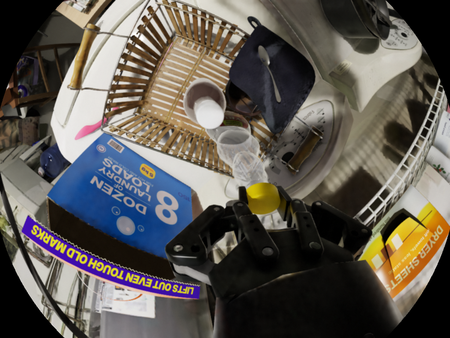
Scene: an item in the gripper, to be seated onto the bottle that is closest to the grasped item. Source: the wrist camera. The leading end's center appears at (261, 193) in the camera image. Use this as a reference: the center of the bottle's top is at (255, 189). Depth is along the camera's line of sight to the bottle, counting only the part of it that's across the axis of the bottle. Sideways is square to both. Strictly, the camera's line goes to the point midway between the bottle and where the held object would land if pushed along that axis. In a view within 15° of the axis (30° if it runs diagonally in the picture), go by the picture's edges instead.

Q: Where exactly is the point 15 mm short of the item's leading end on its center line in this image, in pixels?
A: (263, 205)
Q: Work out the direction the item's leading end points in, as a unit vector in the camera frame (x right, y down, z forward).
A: [0.01, -0.66, 0.75]
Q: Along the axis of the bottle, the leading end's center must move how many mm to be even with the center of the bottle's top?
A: 9 mm
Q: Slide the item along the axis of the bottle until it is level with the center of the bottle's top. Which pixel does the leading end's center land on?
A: (258, 188)
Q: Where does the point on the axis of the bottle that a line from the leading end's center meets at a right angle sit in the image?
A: (258, 194)
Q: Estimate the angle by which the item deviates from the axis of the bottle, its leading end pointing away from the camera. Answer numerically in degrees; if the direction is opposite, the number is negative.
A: -2
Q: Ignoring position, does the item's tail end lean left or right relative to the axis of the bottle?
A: Left
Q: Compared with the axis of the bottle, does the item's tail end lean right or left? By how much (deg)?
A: Left, 13°
